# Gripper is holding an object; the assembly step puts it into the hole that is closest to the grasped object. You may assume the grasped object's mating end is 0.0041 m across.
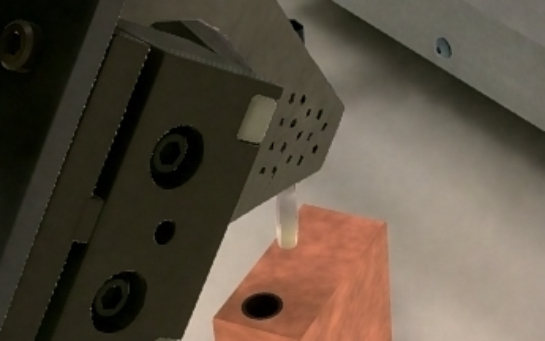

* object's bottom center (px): [287, 246]
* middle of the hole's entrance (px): [262, 306]
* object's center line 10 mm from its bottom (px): [286, 198]
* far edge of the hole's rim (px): [261, 295]
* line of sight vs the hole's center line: 51 degrees
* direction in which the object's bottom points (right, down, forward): [0.00, 0.86, 0.52]
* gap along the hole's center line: 9.8 mm
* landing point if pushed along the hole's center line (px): [291, 289]
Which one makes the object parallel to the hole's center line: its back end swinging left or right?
left
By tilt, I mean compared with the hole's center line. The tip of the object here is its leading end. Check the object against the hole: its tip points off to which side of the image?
Left
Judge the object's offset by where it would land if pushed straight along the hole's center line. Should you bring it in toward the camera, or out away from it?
In toward the camera
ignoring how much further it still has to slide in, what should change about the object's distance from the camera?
make it closer
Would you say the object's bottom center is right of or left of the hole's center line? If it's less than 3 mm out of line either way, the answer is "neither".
right
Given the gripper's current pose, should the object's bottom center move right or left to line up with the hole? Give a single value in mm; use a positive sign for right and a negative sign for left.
-5.5
